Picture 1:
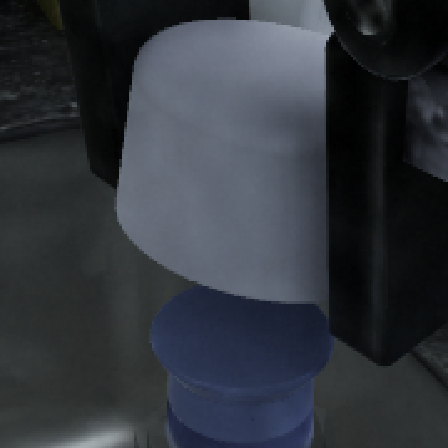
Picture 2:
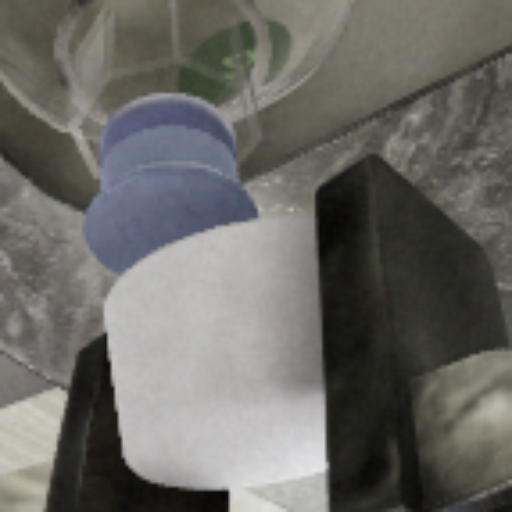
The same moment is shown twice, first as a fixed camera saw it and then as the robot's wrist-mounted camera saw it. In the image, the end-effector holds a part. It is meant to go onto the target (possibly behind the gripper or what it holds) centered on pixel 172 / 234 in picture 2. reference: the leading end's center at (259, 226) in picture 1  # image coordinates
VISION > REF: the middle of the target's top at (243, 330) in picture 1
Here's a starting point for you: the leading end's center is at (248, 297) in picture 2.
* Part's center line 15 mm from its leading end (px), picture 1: (283, 100)
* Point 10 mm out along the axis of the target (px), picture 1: (245, 255)
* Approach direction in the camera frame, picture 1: [-0.08, 0.73, 0.68]
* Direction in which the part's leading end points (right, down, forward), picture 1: [-0.21, 0.76, 0.61]
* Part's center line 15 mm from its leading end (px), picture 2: (275, 423)
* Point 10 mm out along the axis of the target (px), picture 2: (177, 305)
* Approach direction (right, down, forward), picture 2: [-0.12, -0.67, 0.73]
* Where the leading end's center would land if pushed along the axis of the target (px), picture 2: (239, 236)
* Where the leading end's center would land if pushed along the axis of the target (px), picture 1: (256, 290)
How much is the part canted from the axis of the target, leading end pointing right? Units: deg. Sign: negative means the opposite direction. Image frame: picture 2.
-4
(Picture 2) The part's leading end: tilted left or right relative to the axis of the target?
Left
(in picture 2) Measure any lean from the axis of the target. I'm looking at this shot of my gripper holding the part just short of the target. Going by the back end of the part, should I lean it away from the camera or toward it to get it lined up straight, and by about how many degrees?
Toward the camera, 8°
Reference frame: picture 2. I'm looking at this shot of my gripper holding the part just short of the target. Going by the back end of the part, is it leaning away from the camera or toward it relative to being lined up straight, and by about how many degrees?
Away from the camera, 8°
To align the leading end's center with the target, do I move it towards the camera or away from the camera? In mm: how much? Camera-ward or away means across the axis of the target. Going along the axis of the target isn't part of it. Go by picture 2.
Towards, 1.6 mm
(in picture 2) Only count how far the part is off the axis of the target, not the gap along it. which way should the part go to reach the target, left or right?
left
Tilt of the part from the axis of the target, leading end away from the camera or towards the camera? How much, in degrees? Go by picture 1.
Towards, 4°
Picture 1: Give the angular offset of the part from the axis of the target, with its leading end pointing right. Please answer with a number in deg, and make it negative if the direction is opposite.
-7
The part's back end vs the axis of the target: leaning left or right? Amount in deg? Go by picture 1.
Right, 7°
